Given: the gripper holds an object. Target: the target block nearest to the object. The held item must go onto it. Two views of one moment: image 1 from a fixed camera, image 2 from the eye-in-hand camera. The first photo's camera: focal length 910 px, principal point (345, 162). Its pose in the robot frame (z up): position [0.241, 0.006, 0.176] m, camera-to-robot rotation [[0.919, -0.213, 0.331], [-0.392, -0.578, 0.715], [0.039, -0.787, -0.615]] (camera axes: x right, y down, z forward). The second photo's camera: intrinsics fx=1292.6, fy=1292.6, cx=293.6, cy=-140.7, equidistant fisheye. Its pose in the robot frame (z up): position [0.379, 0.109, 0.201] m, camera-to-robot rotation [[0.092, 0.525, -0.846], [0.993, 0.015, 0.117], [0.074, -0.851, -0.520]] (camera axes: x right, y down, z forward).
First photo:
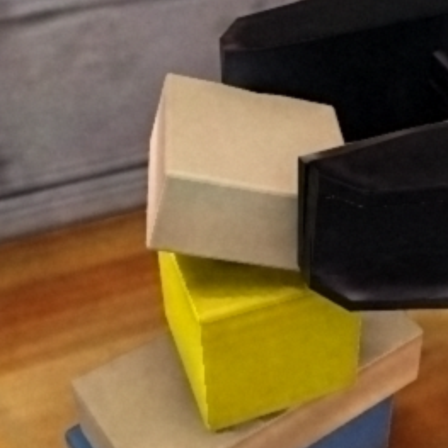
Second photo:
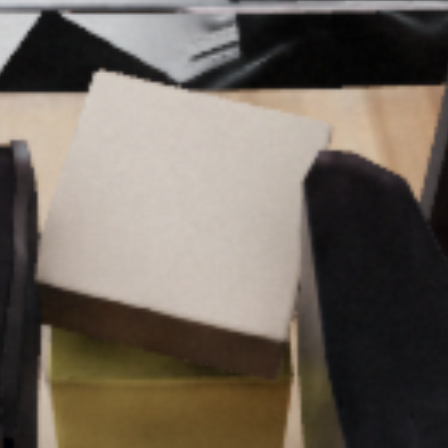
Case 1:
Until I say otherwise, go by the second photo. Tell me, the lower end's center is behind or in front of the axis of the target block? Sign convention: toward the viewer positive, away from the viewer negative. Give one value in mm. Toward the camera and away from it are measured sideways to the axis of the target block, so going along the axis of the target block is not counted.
-2.3
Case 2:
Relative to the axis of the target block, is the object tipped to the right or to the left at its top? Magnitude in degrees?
1° right
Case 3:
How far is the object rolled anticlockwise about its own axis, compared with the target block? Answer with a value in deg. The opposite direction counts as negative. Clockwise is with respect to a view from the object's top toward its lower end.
-15
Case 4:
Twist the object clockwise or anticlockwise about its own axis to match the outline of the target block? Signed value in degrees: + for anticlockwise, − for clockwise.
15
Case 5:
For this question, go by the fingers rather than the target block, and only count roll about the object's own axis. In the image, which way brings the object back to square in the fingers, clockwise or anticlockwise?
anticlockwise
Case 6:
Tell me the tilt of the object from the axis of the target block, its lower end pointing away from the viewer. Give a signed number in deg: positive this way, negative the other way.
17
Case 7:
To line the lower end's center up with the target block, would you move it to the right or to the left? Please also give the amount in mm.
1.6 mm left
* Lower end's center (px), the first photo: (237, 206)
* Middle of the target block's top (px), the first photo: (254, 235)
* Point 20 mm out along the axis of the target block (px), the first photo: (251, 138)
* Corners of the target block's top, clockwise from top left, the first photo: (149, 200), (301, 165), (367, 273), (197, 320)
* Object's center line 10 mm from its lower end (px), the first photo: (253, 156)
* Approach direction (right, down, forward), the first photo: [-0.04, 0.79, 0.62]
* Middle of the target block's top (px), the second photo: (168, 290)
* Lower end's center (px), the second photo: (182, 248)
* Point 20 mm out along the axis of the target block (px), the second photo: (170, 180)
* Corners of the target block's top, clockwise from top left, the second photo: (55, 209), (276, 209), (296, 377), (46, 378)
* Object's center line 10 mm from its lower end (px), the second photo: (184, 214)
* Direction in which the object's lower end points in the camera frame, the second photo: [-0.10, 0.66, 0.74]
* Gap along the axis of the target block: 5.5 mm
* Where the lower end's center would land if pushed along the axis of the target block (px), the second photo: (181, 277)
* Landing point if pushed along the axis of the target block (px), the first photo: (238, 231)
